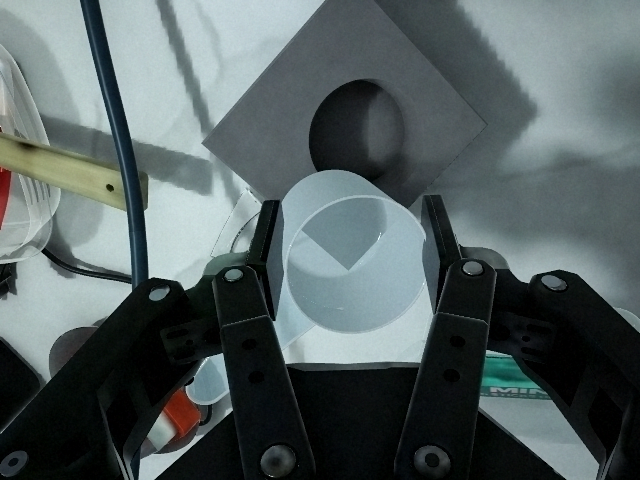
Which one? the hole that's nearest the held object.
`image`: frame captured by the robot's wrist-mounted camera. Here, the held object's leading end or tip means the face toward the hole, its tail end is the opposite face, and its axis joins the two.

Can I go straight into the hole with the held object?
Not yet. Swing the held object's tail end 2° to the left and 2° toward the top of the picture, pivoting on its leading end. Shift the held object 15.7 mm to the right and 32.3 mm toward the top of the picture. Then slide it straight in.
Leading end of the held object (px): x=331, y=223
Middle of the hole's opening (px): x=367, y=140
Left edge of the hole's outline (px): x=308, y=141
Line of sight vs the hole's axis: 14°
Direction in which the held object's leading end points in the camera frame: [-0.17, -0.32, 0.93]
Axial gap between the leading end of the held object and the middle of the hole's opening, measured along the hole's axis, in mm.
Hard to tell from nearly end-on: probably 0 to 12 mm. A look from the side would help.
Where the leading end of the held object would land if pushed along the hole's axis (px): x=328, y=219
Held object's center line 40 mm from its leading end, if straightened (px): x=348, y=255
